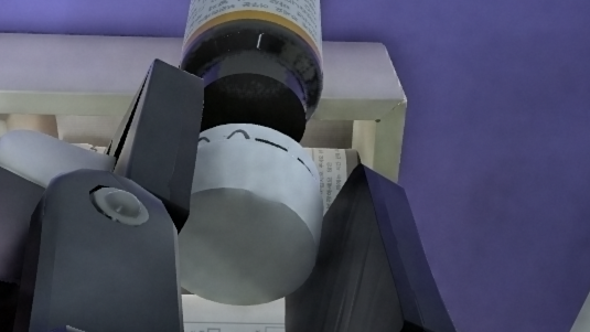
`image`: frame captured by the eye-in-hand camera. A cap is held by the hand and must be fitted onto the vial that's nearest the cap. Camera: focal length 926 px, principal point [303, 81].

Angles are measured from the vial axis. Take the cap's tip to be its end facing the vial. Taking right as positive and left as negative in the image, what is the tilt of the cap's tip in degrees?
4°

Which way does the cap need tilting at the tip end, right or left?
Left

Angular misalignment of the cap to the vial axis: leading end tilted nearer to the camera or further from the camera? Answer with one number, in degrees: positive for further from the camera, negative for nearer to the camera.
-1

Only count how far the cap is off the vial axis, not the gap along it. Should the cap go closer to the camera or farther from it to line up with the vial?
Farther
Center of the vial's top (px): [247, 121]
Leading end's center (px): [246, 181]
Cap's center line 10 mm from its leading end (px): [237, 231]
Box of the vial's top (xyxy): [190, 72, 306, 166]
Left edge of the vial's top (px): [189, 117]
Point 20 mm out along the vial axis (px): [242, 207]
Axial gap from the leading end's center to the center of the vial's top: 17 mm
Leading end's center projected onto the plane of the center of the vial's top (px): [251, 109]
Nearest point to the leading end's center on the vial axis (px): [243, 193]
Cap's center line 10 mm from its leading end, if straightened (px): [243, 231]
